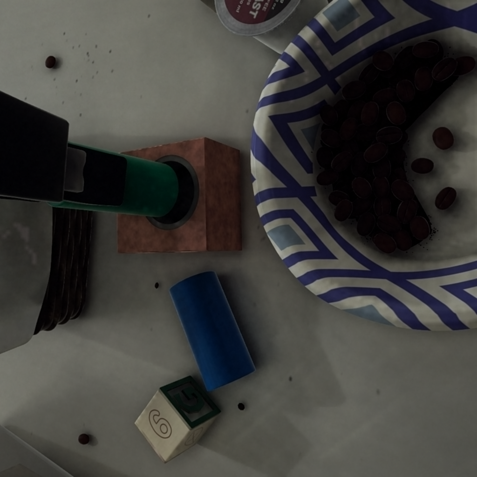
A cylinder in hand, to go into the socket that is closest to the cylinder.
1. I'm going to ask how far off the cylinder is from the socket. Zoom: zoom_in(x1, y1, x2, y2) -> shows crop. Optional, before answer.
zoom_in(120, 130, 230, 240)
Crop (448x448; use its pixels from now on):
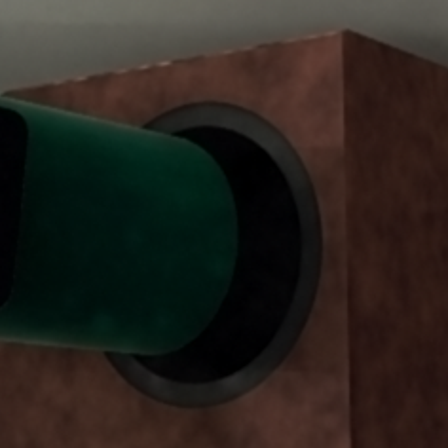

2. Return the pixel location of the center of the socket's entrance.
(196, 255)

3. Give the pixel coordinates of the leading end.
(161, 246)

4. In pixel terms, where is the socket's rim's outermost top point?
(216, 126)

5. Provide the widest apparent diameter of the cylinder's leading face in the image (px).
218

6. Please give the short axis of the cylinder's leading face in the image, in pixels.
150

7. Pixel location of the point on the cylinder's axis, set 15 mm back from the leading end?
(72, 231)

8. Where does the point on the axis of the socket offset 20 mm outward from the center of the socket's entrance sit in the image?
(93, 237)

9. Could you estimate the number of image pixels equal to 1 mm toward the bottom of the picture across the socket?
7.5

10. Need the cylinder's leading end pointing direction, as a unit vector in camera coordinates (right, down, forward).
[0.59, 0.04, 0.80]

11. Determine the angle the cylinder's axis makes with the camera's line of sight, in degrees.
47

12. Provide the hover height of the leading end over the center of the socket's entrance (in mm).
4.3

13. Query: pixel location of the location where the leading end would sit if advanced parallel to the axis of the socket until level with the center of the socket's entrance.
(181, 250)

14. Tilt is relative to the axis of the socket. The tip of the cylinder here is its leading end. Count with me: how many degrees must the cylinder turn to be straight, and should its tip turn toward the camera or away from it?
7 degrees, away from the camera.

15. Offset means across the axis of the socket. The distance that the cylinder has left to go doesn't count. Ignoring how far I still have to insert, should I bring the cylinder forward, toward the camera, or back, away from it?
I should bring it forward.
